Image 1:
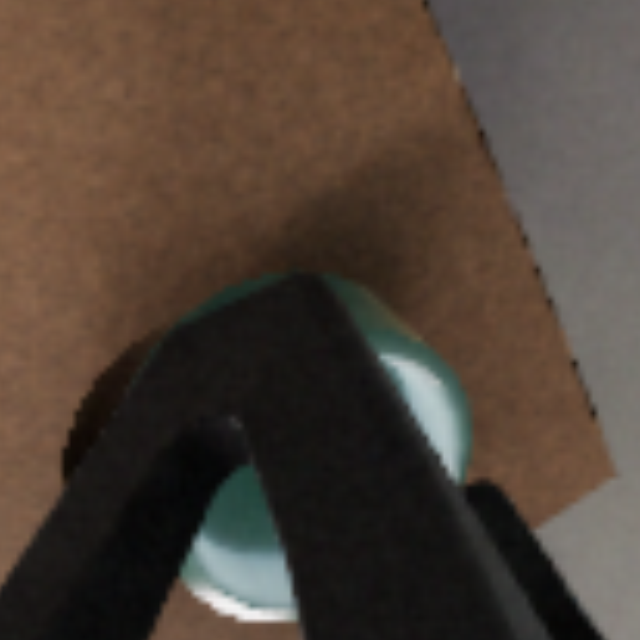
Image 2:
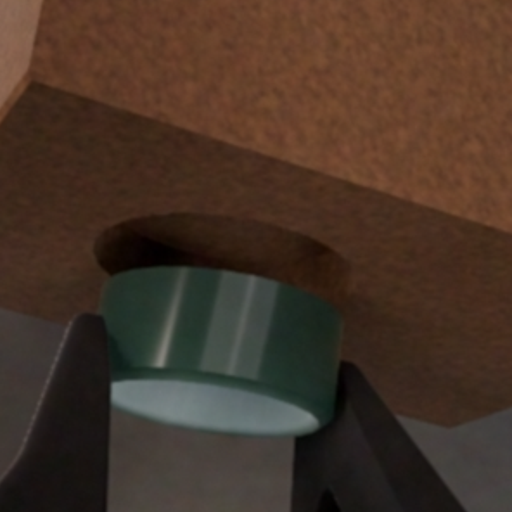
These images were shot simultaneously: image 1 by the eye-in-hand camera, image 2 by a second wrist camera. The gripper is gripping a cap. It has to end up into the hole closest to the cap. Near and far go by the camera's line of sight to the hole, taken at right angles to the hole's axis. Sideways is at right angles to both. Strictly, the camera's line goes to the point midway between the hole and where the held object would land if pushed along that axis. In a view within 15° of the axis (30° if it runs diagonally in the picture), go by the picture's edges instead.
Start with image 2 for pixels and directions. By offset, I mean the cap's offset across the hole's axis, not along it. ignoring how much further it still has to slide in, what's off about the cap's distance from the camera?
it's too far
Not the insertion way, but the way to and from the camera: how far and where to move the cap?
5.2 mm closer to the camera
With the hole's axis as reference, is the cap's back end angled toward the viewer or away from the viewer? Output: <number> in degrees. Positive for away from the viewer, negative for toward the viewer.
4
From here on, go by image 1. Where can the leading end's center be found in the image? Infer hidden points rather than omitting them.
(270, 417)
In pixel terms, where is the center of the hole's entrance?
(224, 446)
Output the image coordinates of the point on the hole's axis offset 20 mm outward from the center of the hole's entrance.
(308, 583)
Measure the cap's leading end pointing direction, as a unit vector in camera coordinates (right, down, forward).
[-0.38, -0.41, 0.83]
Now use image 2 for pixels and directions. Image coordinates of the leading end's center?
(221, 307)
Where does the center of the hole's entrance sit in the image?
(223, 268)
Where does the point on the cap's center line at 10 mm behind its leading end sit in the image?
(209, 392)
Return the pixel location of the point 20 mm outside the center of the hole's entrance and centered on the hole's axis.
(200, 443)
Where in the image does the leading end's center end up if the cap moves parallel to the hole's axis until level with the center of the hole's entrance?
(224, 286)
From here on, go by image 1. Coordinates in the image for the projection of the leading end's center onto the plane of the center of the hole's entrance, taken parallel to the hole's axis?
(259, 401)
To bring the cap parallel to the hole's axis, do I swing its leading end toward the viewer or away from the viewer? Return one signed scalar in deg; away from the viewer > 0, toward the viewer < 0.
-1
